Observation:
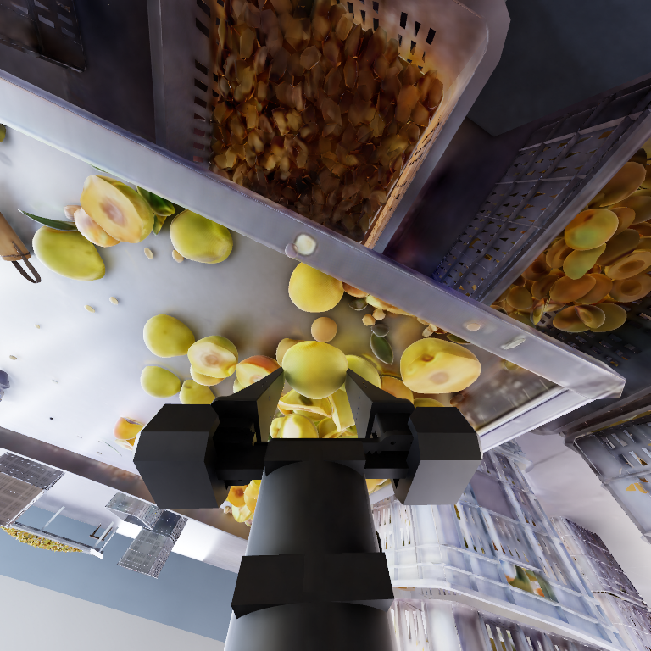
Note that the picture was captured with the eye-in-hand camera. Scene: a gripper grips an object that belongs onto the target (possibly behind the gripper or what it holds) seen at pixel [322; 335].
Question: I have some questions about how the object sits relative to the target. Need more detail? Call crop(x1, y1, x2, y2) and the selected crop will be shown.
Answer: crop(260, 300, 360, 400)
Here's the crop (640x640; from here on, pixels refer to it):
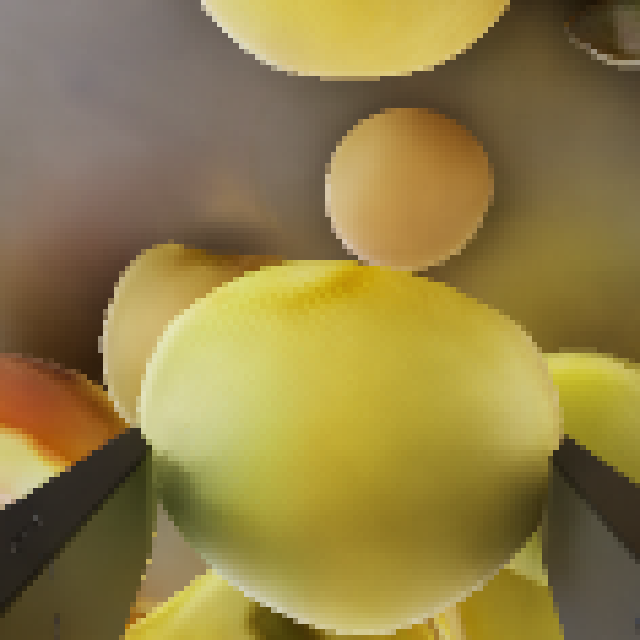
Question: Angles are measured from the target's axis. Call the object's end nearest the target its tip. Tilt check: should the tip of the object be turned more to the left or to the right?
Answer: right
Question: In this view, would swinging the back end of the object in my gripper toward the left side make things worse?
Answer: No
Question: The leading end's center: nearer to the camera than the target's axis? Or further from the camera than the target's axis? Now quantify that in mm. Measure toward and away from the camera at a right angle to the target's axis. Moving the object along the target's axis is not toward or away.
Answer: Further, 6.5 mm
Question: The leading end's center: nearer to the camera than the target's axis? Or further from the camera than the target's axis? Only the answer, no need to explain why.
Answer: Further
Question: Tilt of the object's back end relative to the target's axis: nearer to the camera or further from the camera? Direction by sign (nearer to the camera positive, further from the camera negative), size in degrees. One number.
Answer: 10
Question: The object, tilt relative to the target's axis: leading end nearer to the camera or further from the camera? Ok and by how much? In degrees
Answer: Further, 10°
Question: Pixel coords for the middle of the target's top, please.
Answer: (395, 229)
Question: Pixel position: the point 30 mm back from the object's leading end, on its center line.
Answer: (347, 560)
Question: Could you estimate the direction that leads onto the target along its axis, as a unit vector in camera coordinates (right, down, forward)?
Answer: [0.17, -0.54, 0.82]
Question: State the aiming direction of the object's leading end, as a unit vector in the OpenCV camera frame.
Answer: [-0.04, -0.44, 0.90]
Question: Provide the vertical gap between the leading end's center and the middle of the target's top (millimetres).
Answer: 41.7 mm
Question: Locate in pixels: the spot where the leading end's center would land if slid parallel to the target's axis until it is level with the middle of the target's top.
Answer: (398, 260)
